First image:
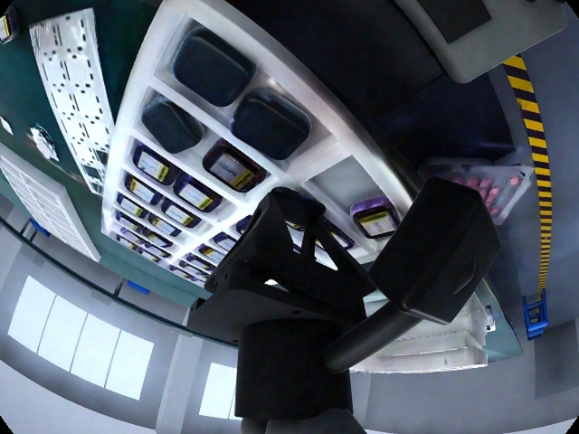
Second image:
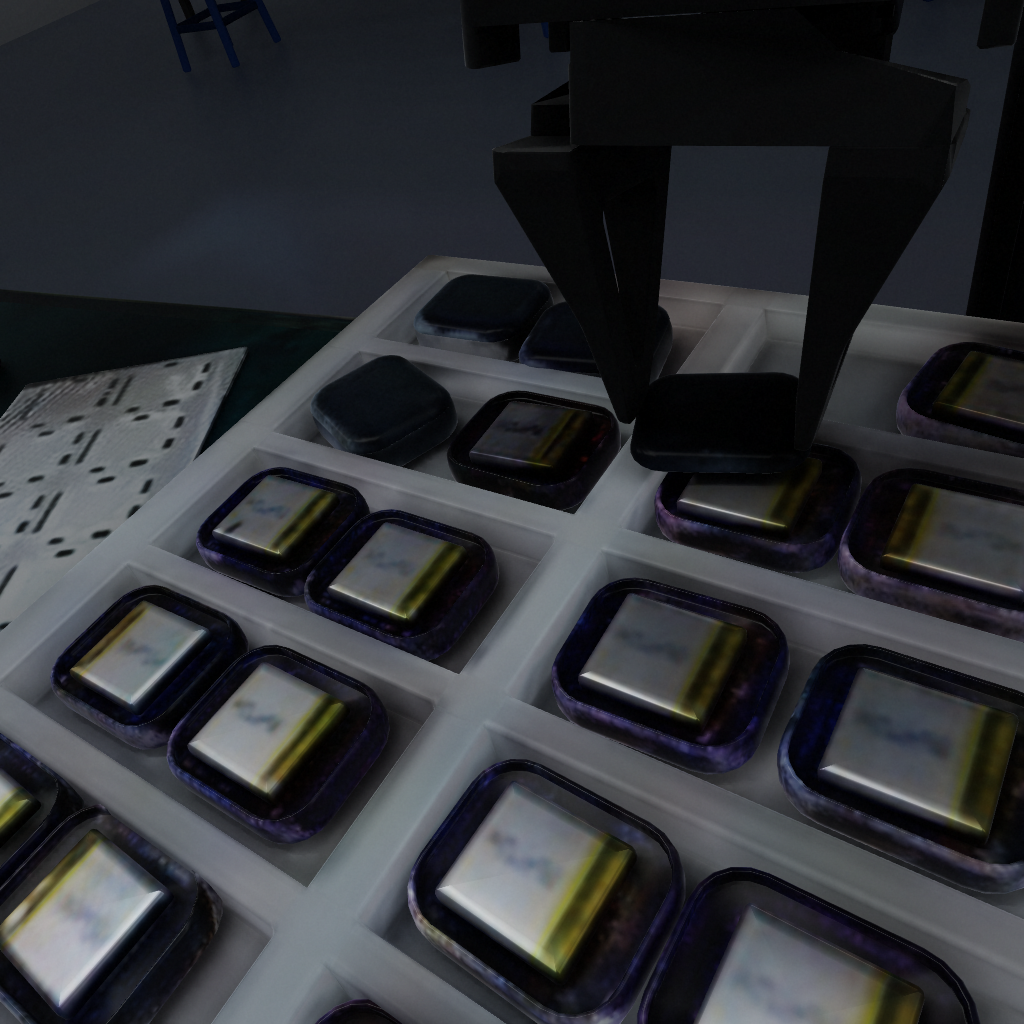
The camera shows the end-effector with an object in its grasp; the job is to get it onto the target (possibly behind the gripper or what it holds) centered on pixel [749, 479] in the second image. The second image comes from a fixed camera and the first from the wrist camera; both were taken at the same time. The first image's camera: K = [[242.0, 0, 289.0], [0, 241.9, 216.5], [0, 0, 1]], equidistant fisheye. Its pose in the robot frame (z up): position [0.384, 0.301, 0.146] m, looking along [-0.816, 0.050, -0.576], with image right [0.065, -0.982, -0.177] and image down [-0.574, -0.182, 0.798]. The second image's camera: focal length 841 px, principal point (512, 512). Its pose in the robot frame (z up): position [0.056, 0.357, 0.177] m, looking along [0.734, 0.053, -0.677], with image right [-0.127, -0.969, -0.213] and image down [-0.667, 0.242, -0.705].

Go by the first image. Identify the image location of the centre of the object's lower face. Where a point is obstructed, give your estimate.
(293, 207)

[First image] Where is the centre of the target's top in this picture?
(294, 217)

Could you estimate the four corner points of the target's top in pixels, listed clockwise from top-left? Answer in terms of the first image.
(271, 213), (292, 202), (316, 220), (295, 229)

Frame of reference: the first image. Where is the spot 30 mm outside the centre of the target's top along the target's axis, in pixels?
(287, 247)

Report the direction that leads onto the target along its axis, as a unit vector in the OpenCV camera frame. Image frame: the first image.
[0.18, -0.80, 0.58]

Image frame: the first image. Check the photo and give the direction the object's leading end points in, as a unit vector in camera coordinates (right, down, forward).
[0.18, -0.82, 0.55]

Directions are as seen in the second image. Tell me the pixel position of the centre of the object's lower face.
(720, 422)

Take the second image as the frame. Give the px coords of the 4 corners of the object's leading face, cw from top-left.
(644, 379), (812, 376), (811, 474), (624, 471)

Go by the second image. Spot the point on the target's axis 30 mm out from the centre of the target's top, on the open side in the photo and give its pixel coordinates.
(746, 384)

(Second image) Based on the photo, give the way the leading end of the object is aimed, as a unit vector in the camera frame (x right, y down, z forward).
[0.21, 0.68, 0.70]

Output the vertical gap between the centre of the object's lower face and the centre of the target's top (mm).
4.5 mm

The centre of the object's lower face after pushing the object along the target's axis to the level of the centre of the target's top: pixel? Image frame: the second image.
(721, 435)

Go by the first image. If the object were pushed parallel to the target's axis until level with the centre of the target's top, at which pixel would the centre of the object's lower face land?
(294, 203)

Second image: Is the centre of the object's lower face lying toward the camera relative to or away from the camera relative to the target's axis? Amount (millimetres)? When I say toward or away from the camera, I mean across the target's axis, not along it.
Away, 17.9 mm

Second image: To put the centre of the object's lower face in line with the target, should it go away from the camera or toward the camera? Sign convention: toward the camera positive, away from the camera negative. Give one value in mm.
17.9

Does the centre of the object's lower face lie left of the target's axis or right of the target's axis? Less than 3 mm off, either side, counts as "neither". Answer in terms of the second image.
Left

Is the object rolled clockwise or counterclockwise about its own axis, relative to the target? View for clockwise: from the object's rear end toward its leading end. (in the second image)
Counterclockwise

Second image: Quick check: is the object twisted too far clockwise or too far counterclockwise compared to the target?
counterclockwise

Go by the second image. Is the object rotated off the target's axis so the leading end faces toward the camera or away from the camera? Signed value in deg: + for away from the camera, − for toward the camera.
2

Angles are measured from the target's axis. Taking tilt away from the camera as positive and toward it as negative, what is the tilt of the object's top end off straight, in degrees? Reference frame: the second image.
-2°

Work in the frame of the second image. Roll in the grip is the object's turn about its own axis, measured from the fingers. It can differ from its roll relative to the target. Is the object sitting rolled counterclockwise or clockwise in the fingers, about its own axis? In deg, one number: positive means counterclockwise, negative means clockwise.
11

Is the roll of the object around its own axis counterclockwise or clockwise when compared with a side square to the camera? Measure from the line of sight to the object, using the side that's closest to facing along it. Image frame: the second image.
Clockwise
